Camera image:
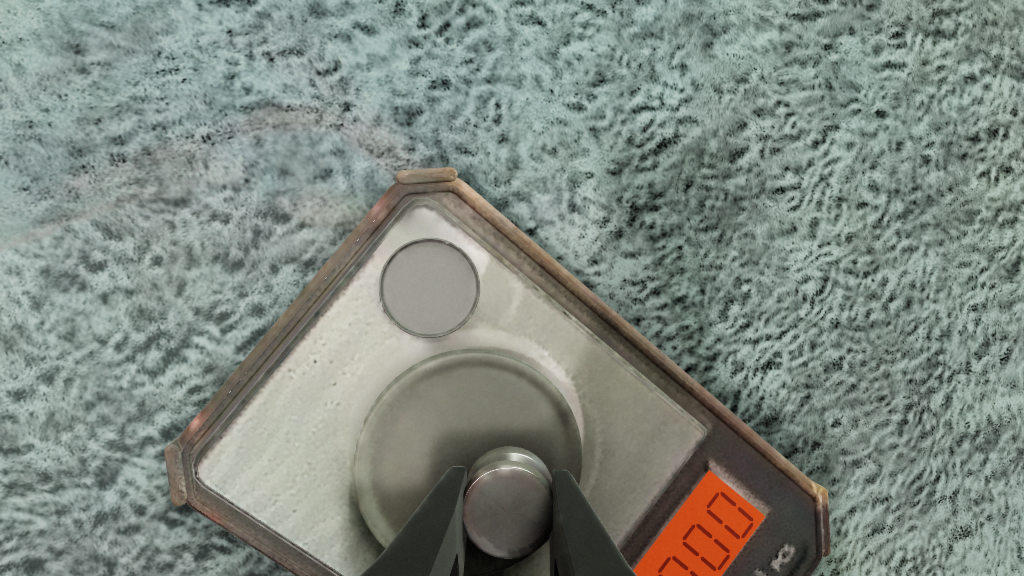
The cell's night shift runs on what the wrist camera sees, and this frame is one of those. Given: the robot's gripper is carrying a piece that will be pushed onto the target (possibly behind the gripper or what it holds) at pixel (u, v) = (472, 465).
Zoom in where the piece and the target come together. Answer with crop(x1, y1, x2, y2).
crop(250, 26, 800, 576)
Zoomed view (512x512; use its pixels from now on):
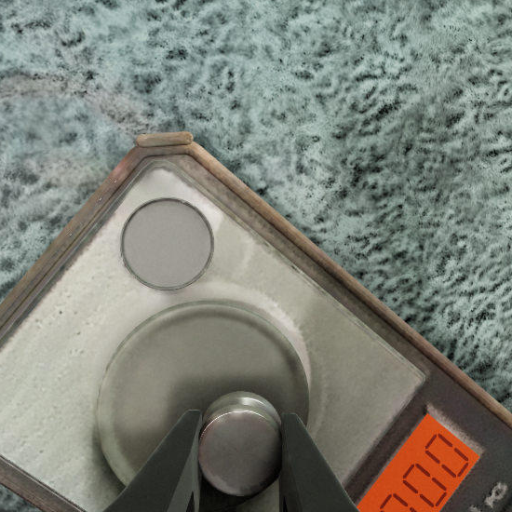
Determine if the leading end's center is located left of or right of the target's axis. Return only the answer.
right
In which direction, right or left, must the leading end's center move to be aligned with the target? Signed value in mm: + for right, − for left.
-5
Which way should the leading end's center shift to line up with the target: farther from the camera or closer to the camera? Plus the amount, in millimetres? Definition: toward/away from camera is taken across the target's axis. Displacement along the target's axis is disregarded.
6 mm closer
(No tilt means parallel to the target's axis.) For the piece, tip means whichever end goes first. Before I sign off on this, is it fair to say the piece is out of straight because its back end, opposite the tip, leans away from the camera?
No
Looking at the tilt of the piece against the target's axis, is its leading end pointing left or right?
right
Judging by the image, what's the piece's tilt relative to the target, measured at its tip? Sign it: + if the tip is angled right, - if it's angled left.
11°
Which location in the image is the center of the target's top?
(206, 409)
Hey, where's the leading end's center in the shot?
(241, 430)
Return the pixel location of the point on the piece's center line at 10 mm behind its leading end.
(240, 451)
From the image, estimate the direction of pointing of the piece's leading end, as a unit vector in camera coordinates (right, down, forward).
[0.02, -0.05, 1.00]
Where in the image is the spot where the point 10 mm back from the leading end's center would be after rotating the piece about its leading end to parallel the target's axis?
(251, 451)
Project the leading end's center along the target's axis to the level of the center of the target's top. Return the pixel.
(238, 423)
